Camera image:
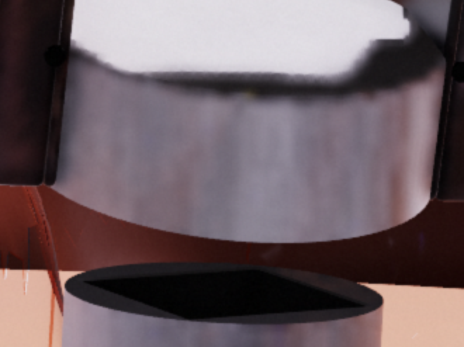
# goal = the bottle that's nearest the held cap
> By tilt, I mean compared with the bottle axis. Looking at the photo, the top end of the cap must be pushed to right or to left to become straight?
left

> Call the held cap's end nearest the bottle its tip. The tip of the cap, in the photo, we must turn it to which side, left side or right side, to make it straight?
right

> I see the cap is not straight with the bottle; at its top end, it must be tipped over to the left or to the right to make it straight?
It must be tipped to the left.

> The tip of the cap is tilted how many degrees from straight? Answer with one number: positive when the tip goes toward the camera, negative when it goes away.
-10°

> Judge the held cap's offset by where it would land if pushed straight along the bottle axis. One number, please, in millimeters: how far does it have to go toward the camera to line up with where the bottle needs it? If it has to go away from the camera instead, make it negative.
+2 mm
